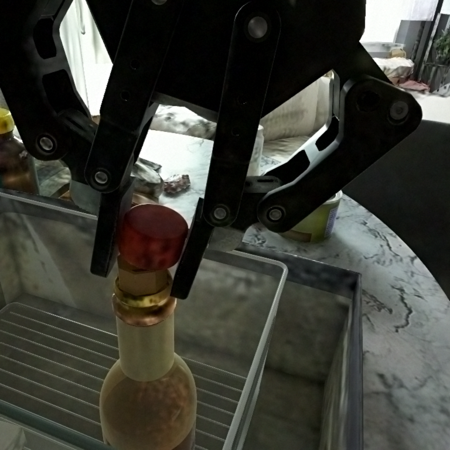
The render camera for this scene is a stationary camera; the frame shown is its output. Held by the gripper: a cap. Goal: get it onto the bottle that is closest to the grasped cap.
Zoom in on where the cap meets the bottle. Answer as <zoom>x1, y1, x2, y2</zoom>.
<zoom>90, 210, 210, 330</zoom>
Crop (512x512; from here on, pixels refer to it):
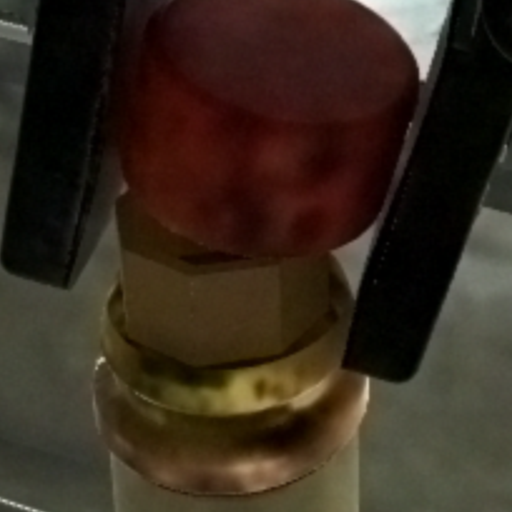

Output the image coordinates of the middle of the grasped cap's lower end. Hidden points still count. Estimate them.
(255, 168)

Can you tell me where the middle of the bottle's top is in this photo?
(222, 211)

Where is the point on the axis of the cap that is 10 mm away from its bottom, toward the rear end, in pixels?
(276, 81)

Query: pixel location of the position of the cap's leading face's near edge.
(257, 259)

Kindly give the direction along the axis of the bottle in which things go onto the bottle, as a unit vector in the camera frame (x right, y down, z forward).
[-0.07, 0.87, 0.50]

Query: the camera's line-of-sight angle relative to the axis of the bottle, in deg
55

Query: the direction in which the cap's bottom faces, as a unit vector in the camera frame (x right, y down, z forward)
[-0.29, 0.81, 0.52]

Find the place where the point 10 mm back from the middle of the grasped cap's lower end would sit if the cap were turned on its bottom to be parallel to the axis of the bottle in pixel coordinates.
(252, 74)

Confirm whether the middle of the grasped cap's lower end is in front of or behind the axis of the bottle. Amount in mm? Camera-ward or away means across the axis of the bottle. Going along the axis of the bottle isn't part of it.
1.0 mm behind

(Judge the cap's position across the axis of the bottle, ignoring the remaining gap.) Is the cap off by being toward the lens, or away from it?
Away from the lens, 1.0 mm.

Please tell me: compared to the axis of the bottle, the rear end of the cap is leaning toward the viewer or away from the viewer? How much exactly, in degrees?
5 degrees toward

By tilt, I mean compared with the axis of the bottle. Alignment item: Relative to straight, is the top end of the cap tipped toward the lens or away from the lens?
The top end is tipped 5° toward the lens.

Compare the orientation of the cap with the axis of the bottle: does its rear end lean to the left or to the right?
Right

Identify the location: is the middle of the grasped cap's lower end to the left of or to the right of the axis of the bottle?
Right

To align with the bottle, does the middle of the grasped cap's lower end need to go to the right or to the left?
Left

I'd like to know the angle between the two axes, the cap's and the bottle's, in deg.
13
